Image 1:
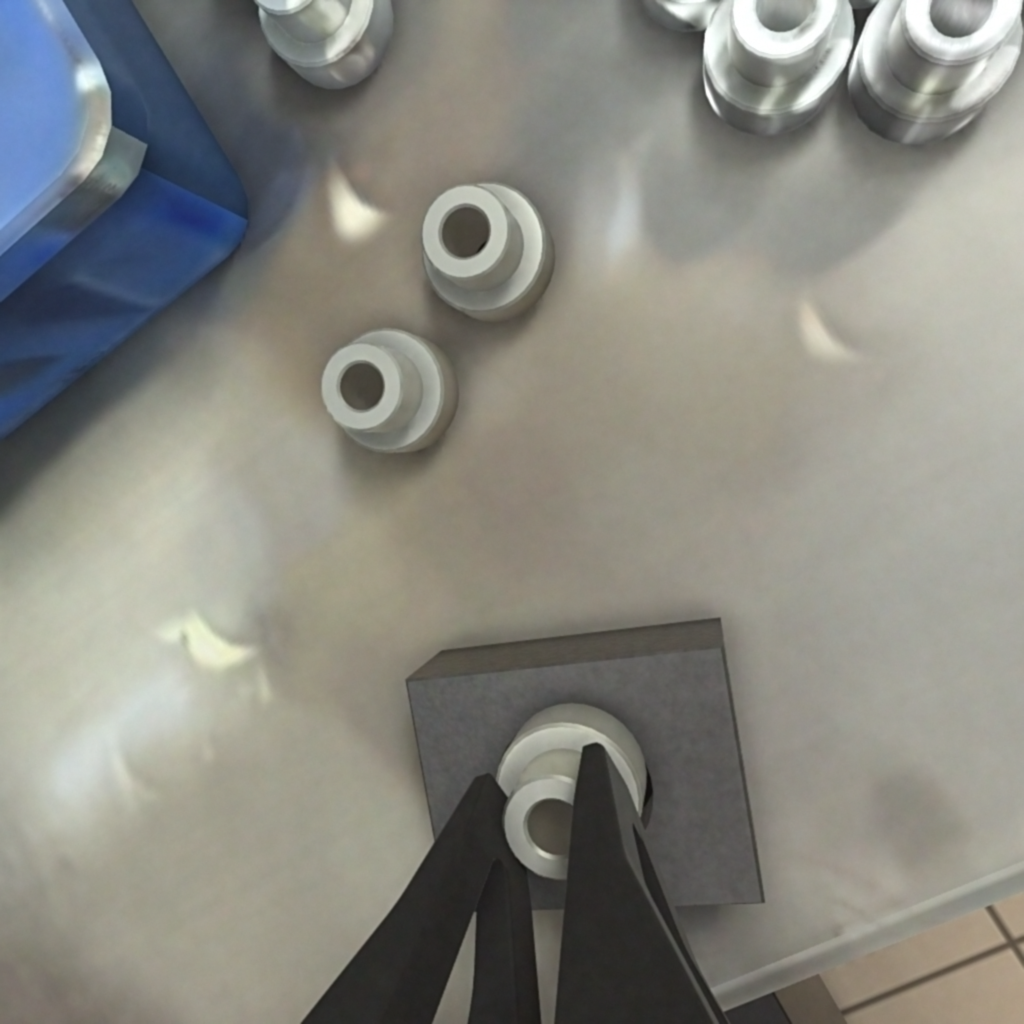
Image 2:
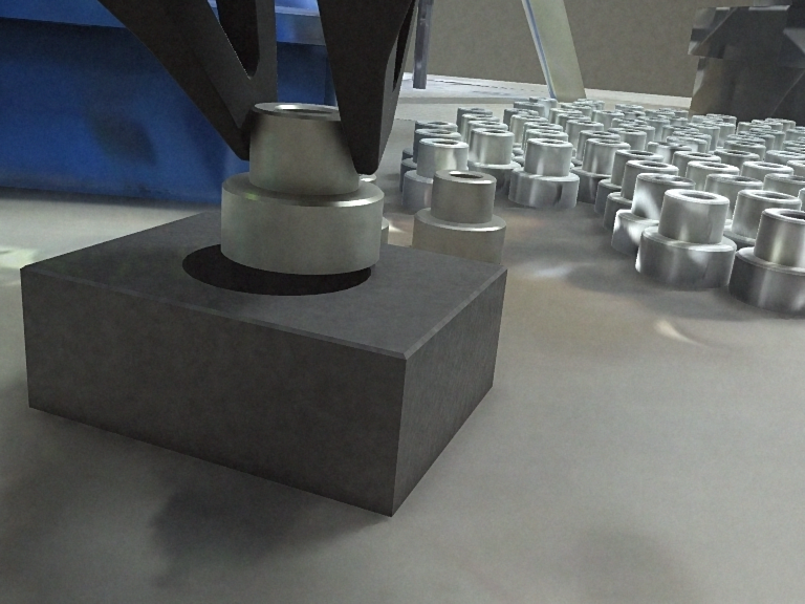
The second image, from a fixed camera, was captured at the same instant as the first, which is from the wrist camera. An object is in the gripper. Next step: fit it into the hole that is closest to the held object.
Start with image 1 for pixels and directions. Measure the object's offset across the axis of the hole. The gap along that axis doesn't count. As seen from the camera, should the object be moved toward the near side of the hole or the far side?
far
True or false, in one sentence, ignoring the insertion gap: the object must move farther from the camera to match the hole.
True, it must move farther from the camera.
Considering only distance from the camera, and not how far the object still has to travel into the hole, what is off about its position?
It is too close to the camera
